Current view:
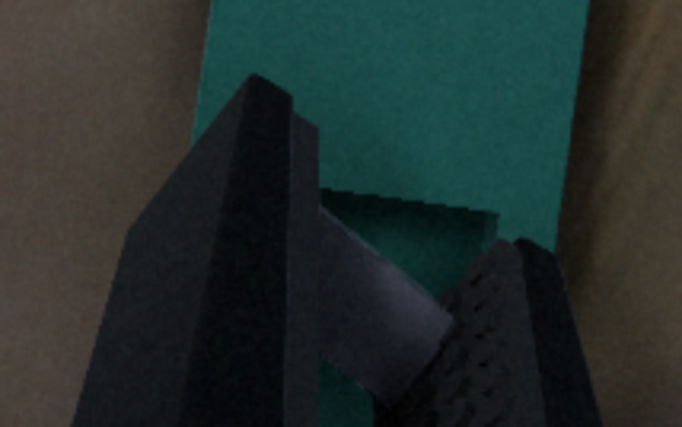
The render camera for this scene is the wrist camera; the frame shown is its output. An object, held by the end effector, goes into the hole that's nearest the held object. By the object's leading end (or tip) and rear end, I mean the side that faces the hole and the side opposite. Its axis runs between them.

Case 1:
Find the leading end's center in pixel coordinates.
(314, 268)
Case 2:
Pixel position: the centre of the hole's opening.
(394, 250)
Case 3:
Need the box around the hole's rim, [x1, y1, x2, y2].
[288, 185, 499, 315]
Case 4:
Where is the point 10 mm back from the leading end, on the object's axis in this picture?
(340, 296)
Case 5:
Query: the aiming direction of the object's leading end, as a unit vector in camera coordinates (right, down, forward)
[-0.24, -0.15, 0.96]
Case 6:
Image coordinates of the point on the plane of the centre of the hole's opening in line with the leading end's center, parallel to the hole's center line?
(296, 251)
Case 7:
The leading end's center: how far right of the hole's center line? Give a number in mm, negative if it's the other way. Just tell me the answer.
-10
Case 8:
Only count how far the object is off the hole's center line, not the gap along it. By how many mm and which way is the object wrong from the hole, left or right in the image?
10 mm left
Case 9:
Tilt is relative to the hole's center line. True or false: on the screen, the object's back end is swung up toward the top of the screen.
False
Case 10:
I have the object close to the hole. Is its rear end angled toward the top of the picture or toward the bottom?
Bottom
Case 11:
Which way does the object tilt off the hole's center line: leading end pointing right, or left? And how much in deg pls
left, 8 deg
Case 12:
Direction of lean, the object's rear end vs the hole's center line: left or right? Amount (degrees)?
right, 8 deg
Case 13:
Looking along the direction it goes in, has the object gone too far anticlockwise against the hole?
No
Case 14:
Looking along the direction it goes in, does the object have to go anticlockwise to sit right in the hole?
Yes
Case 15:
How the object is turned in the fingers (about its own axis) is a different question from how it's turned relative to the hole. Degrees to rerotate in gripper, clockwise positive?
-7°
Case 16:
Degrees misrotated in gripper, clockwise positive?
+7°
